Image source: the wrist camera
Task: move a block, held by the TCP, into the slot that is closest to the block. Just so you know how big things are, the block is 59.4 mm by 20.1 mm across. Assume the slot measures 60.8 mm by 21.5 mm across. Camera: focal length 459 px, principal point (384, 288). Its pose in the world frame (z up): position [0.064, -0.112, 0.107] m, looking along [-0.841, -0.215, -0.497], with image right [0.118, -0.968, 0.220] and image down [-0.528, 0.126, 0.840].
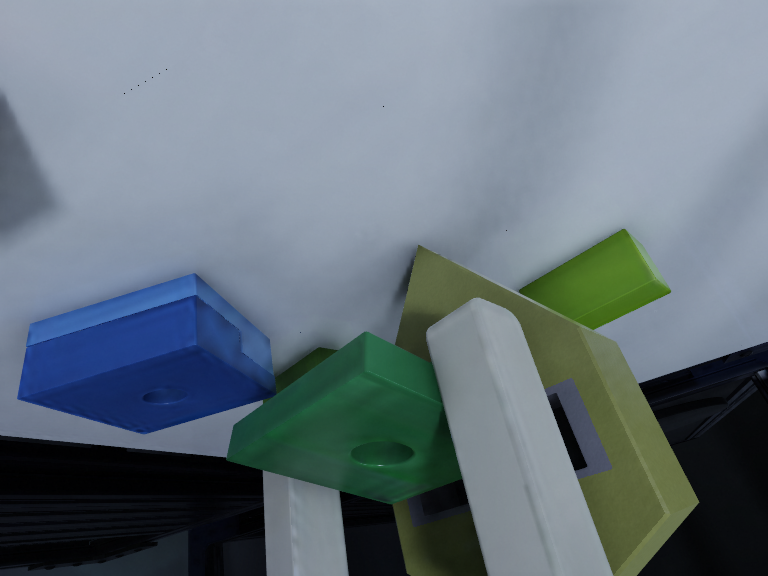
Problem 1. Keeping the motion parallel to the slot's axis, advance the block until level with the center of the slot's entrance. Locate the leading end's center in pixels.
(476, 447)
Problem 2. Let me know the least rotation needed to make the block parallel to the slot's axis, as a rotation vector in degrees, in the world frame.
[13, -10, -2]
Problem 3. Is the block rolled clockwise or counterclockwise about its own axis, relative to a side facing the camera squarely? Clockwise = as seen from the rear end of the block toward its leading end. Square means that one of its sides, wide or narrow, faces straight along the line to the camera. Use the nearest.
Counterclockwise
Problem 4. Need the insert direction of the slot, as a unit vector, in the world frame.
[-0.62, -0.79, 0.00]
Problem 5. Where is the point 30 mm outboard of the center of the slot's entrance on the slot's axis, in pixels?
(427, 462)
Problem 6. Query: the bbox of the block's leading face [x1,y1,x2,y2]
[390, 381, 544, 505]
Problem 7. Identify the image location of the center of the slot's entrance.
(485, 459)
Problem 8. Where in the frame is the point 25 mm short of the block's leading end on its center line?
(394, 424)
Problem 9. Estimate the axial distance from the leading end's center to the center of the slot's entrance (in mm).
12.2
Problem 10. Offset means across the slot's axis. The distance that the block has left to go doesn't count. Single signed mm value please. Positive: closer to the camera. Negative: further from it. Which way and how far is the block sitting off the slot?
-3.1
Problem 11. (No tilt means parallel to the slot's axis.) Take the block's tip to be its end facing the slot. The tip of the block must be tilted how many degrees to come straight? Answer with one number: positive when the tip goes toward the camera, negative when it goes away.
-6.6°
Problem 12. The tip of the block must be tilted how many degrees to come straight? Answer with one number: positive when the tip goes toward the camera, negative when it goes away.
-6.6°
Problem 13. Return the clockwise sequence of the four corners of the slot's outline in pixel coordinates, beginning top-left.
(409, 453), (556, 392), (587, 467), (424, 516)
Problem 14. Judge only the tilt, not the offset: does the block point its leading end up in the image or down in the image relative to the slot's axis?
Down
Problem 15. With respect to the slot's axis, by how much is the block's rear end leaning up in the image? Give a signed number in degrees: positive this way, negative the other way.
+15.2
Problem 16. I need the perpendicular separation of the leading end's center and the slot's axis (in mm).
4.9
